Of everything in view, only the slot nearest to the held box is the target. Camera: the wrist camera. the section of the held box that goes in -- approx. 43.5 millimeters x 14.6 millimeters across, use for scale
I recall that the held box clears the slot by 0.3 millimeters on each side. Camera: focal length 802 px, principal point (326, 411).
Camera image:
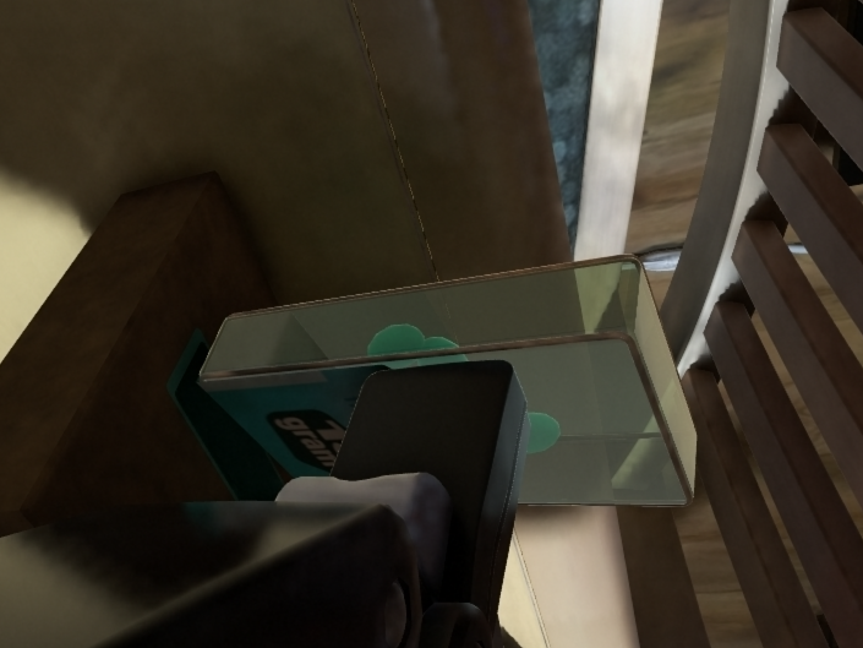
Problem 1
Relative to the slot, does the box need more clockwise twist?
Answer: Yes.

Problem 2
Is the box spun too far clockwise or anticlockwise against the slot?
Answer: anticlockwise

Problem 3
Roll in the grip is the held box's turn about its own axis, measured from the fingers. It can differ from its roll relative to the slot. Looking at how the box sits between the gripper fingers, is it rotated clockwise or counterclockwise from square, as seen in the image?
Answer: Counterclockwise

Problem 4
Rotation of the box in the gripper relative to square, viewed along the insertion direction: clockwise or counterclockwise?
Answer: Counterclockwise

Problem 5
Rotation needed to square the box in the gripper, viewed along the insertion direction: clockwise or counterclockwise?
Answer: Clockwise

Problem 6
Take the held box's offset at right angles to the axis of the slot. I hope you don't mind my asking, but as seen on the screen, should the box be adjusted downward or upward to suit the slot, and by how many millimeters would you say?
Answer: Downward, 6.0 mm

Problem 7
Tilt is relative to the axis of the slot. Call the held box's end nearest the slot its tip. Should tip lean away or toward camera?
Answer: toward

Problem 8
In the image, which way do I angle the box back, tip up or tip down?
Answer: Tip down

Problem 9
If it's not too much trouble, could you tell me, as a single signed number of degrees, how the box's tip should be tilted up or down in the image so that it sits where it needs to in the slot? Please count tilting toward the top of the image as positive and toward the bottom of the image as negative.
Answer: -3°

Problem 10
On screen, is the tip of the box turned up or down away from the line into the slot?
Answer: up

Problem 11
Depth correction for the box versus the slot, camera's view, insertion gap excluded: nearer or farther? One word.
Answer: nearer
